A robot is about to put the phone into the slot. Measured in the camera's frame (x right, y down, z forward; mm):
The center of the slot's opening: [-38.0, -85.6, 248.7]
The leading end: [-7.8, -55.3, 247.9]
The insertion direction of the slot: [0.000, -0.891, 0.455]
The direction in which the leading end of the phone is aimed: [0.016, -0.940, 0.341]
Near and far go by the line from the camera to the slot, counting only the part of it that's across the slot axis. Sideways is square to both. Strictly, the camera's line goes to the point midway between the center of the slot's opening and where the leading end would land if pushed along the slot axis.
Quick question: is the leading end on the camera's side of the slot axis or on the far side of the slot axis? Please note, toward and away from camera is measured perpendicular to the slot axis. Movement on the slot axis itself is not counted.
Far side
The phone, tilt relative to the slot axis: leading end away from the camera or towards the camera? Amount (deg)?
Towards, 7.2°
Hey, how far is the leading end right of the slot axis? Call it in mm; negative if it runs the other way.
31.6
